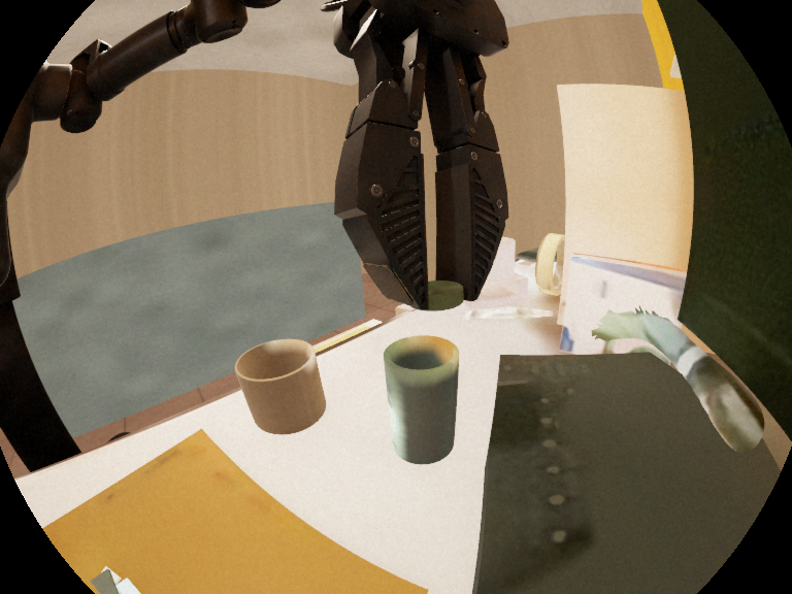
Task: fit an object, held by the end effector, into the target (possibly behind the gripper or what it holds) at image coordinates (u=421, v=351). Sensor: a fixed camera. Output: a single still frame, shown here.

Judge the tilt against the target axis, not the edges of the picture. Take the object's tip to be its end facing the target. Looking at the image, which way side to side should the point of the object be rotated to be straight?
Left
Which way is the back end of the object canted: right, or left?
It's canted left.
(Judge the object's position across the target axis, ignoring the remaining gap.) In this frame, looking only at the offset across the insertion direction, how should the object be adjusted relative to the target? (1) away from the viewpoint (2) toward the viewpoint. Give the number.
2
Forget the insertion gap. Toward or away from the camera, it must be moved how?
Toward the camera
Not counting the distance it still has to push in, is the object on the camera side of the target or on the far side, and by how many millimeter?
On the far side, 1.7 mm.
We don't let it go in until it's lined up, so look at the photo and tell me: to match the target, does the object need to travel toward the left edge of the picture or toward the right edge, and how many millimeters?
Toward the left edge, 7.8 mm
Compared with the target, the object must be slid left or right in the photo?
Left
